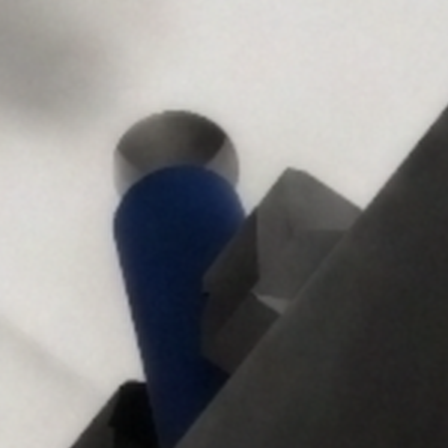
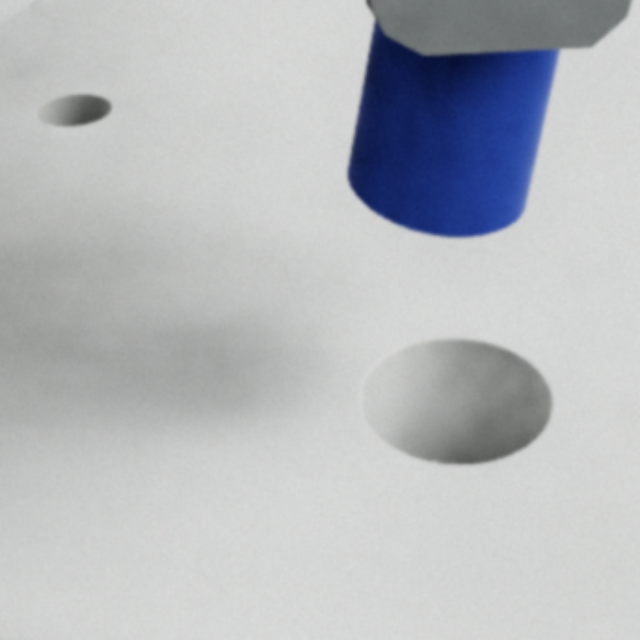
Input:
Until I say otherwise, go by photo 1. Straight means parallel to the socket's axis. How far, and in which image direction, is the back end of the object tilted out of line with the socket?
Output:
6° to the right

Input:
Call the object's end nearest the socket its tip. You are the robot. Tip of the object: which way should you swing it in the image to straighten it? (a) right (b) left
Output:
a

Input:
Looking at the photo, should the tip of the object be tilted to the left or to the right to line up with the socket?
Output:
To the right.

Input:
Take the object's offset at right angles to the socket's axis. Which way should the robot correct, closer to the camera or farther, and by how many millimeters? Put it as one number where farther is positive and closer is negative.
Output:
+4 mm

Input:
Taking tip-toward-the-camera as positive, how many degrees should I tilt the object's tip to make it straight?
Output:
-6 degrees

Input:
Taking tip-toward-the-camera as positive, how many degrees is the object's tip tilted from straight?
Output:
6 degrees

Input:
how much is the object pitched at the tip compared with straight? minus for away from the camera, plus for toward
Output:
+6°
